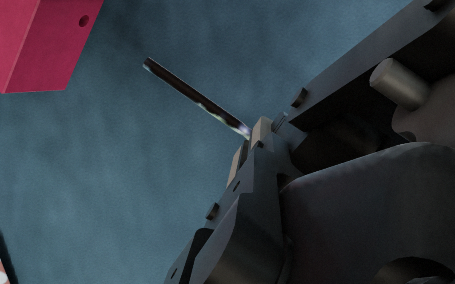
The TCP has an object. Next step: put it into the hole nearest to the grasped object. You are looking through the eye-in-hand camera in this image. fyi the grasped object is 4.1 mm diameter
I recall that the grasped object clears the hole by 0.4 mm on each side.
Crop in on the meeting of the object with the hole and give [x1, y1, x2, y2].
[60, 0, 240, 180]
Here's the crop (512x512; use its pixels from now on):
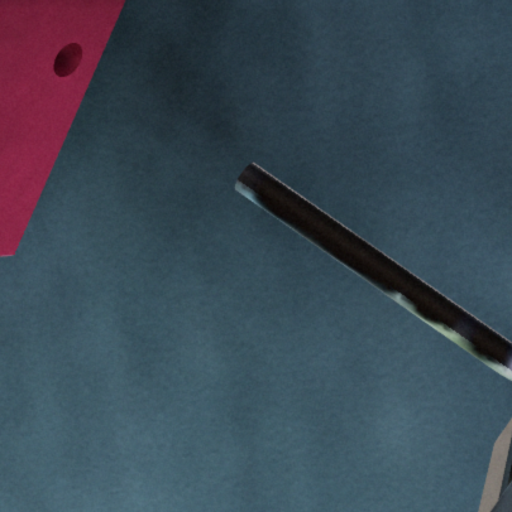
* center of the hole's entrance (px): (68, 60)
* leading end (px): (244, 176)
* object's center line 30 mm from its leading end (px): (442, 314)
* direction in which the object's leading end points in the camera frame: [-0.82, -0.57, 0.04]
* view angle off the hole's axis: 54 degrees
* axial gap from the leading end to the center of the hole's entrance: 27.6 mm
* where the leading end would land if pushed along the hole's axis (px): (84, 64)
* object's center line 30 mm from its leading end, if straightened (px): (434, 308)
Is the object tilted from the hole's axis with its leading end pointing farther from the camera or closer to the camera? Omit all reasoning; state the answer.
closer
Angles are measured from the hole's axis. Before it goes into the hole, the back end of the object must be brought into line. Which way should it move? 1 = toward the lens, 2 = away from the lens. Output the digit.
1
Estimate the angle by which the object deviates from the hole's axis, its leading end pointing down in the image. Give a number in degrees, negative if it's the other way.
0
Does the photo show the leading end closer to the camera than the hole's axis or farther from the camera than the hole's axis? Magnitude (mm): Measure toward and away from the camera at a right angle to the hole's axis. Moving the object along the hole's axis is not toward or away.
farther, 3.3 mm
